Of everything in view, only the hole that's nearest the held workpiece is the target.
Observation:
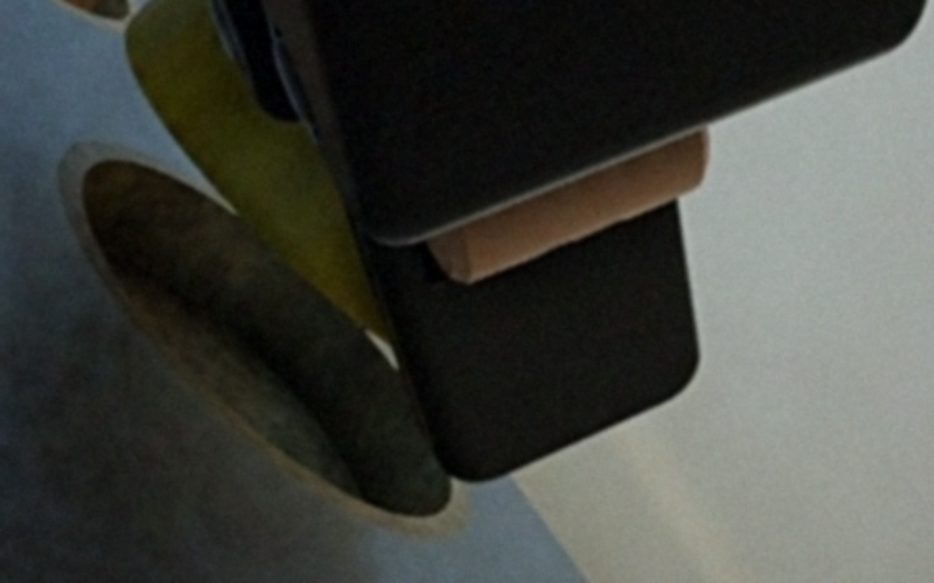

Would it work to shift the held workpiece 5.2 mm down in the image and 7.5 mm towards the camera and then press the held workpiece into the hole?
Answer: Not yet. That move goes the wrong way. Shift the held workpiece 5.2 mm down in the image and 7.5 mm away from the camera. Then slide it straight in.
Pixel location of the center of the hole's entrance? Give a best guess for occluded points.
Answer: (279, 333)
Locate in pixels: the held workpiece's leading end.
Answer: (316, 211)
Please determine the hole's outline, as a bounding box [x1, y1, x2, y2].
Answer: [81, 160, 451, 517]
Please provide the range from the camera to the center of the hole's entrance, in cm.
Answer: 13.2 cm
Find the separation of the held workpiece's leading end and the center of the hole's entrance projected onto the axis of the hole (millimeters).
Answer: 11.9 mm
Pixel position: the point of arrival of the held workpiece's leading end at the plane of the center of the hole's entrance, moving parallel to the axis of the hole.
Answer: (215, 310)
